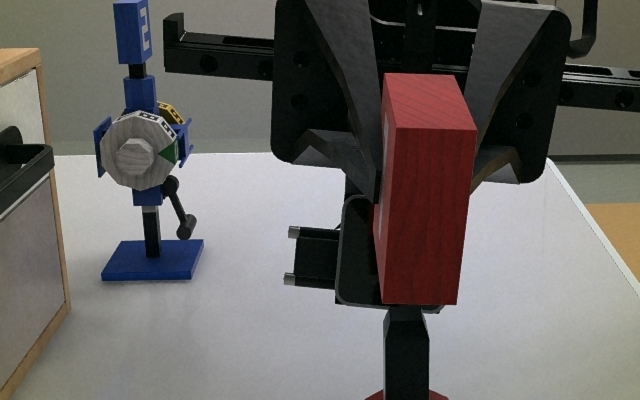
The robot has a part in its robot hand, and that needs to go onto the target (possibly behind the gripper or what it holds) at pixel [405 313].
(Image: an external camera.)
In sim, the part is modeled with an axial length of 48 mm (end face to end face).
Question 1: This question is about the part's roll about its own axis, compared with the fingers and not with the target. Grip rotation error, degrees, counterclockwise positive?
+5°
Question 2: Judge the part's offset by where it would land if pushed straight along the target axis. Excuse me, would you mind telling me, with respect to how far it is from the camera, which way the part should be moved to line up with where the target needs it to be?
Nearer the camera
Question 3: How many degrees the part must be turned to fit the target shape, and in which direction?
7° clockwise
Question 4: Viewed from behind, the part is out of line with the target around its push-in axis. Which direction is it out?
Counterclockwise
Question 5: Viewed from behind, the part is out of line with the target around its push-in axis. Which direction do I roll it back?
Clockwise
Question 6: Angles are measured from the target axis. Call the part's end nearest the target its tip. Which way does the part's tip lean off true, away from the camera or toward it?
Away
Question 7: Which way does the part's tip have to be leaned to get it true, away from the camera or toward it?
Toward
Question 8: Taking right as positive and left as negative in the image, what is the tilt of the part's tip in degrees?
-4°
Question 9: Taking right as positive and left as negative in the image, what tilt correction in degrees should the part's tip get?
4°
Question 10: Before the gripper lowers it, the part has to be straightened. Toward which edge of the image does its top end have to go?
Left
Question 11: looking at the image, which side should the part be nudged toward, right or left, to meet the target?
left
